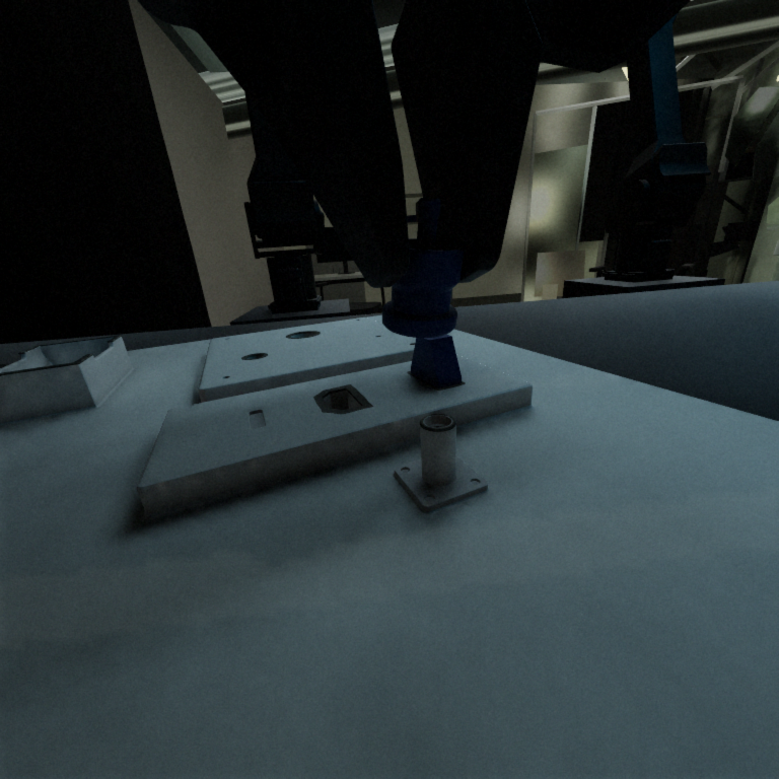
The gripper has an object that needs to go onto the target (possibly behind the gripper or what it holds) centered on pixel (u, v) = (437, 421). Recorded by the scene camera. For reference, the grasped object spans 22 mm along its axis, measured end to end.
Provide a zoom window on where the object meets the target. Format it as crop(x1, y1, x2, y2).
crop(190, 140, 570, 520)
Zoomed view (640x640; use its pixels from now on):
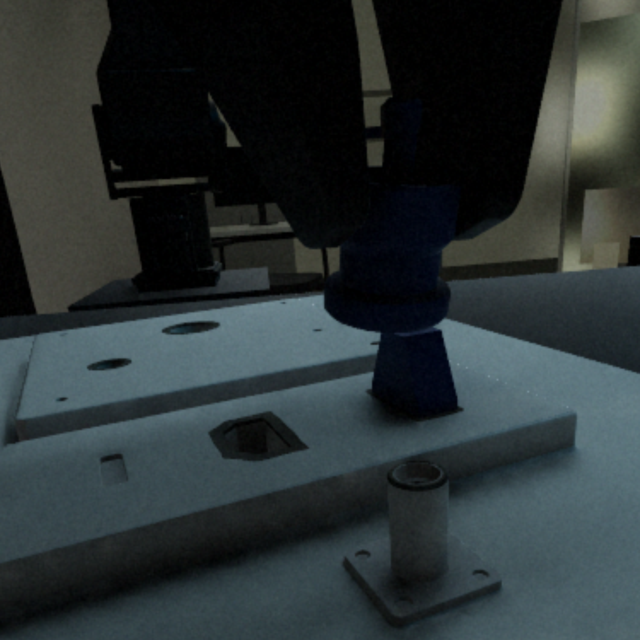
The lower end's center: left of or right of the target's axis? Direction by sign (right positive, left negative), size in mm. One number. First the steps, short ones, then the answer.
Lower end at (385, 310), target at (417, 472)
Gap along the axis ≈ 23.2 mm
Pushed straight on, it lands at (392, 485)
Its miss has a component of 25.9 px left
Scale that way ≈ 7.46 px/mm
Offset = 25.9 / 7.46 = 3.5 mm
So: -3.5
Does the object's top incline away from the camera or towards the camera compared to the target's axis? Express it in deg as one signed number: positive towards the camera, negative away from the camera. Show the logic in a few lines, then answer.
If it were straight, the object would be seen about 79° from end-on
It's seen about 70° from end-on
Its top leans 79 - 70 = 9° towards the camera, so its lower end points away from the camera
So: +9
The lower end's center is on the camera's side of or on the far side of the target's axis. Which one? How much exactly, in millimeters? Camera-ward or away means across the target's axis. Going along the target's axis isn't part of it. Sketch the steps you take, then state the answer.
Lower end at (385, 310), target at (417, 472)
Gap along the axis ≈ 23.2 mm
Pushed straight on, it lands at (392, 485)
Its miss has a component of 11.7 px towards the camera
Scale that way ≈ 3.45 px/mm
Offset = 11.7 / 3.45 = 3.4 mm
So: 3.4 mm to the camera's side
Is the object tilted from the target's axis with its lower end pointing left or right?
Left
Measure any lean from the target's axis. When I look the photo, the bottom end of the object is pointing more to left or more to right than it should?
left
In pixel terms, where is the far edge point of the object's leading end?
(387, 290)
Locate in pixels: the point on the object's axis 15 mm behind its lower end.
(397, 173)
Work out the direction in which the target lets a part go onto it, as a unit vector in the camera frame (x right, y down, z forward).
[0.07, 0.93, 0.37]
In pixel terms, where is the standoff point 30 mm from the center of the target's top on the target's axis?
(413, 246)
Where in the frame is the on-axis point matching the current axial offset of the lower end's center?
(414, 303)
